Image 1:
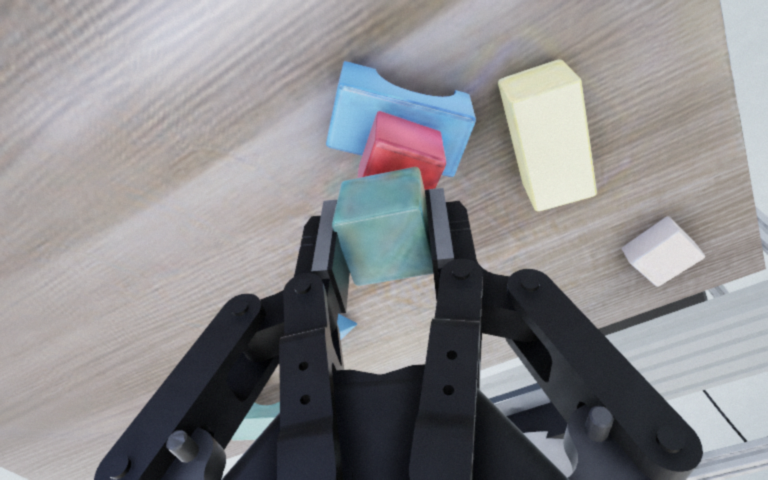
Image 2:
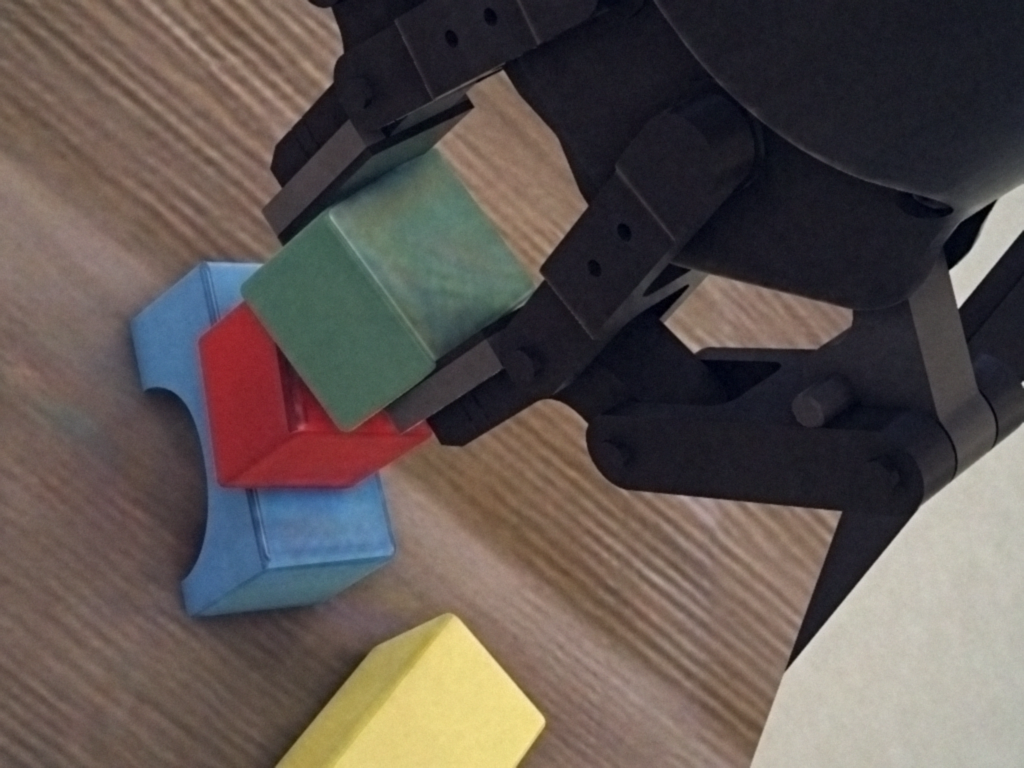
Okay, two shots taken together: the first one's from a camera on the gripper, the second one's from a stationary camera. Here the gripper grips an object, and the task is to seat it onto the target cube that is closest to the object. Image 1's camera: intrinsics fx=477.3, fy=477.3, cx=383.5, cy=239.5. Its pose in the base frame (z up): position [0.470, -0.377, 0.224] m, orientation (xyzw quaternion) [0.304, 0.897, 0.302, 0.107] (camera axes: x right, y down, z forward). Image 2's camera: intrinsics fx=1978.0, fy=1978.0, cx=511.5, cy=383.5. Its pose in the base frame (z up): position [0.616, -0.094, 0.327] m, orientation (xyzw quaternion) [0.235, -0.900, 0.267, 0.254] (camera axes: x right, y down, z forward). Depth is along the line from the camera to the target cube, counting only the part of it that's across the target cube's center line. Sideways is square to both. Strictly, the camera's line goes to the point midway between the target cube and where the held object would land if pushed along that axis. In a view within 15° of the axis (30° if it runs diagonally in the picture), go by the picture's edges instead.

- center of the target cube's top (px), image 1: (399, 183)
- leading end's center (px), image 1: (388, 204)
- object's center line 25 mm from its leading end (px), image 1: (386, 244)
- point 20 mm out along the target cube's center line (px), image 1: (400, 211)
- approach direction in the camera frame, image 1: [0.01, -0.61, 0.79]
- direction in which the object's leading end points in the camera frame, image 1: [0.03, -0.60, 0.80]
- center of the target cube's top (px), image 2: (358, 353)
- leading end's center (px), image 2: (342, 324)
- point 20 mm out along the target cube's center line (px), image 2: (421, 309)
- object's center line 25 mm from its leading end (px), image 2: (422, 263)
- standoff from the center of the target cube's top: 0.65 cm
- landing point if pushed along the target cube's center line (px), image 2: (323, 339)
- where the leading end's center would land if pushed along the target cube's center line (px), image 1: (388, 196)
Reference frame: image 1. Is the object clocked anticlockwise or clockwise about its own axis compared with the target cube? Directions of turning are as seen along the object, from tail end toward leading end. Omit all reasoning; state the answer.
anticlockwise
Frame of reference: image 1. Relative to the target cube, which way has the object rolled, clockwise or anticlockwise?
anticlockwise
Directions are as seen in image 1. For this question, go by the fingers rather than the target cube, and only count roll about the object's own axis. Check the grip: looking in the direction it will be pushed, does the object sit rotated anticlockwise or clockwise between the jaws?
It sits rotated anticlockwise between the jaws.
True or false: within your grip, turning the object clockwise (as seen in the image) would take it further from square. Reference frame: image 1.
False
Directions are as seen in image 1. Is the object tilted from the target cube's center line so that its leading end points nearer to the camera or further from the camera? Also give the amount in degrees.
further, 0.3 degrees
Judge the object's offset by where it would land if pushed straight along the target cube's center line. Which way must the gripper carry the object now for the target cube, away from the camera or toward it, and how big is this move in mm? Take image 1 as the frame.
Toward the camera, 5.7 mm.
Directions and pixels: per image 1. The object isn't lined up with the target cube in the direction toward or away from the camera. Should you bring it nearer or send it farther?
Nearer
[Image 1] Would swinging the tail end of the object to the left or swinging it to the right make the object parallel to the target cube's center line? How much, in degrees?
right, 0.9 degrees
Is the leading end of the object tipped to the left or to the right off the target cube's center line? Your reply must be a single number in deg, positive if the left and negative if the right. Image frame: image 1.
-0.9
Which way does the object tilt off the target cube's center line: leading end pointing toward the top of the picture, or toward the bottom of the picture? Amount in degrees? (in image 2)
down, 0.8 degrees
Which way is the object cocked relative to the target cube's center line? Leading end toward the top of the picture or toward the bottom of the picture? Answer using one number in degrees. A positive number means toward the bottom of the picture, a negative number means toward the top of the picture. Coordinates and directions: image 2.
+0.8
